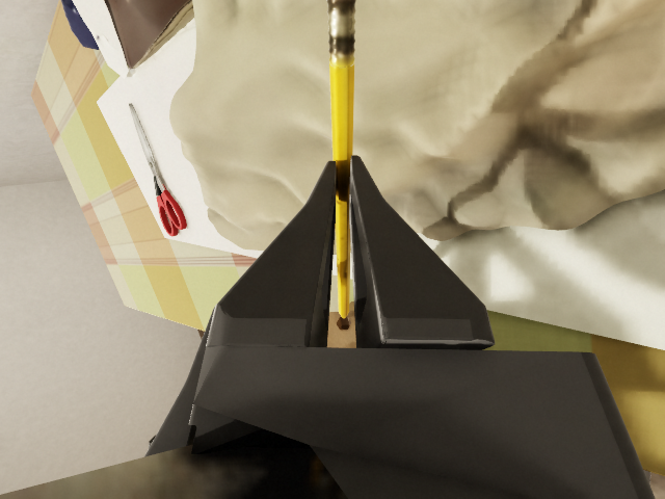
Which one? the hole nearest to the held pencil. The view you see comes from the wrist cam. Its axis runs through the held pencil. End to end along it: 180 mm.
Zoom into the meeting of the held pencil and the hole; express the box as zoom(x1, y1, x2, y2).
zoom(300, 270, 410, 380)
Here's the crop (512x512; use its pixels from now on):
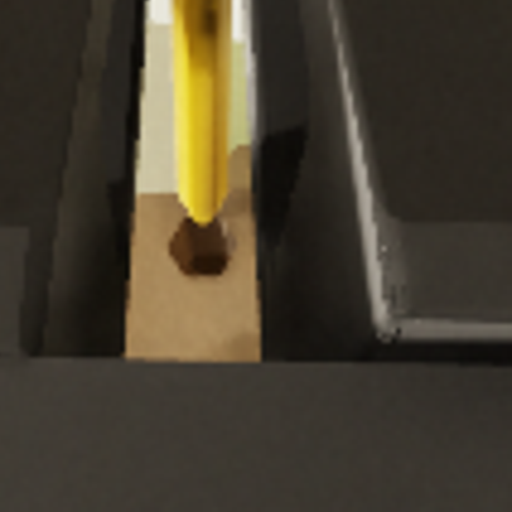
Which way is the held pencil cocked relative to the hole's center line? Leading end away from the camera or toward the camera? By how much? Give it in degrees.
2 degrees away
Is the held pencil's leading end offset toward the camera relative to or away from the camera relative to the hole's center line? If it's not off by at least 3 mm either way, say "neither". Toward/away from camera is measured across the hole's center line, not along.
away
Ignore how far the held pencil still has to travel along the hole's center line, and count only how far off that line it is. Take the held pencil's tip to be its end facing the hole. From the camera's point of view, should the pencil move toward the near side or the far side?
Toward the near side.
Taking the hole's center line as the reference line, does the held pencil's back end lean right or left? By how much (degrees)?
6 degrees right
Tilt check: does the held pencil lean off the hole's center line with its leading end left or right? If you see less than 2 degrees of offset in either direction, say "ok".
left
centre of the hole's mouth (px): (202,245)
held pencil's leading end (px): (203,216)
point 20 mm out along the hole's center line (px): (187,181)
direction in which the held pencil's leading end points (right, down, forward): [0.04, 0.66, 0.75]
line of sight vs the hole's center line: 28 degrees
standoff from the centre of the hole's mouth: 0.9 mm
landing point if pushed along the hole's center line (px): (203,218)
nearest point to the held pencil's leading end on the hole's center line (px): (201,243)
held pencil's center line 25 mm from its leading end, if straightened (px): (184,132)
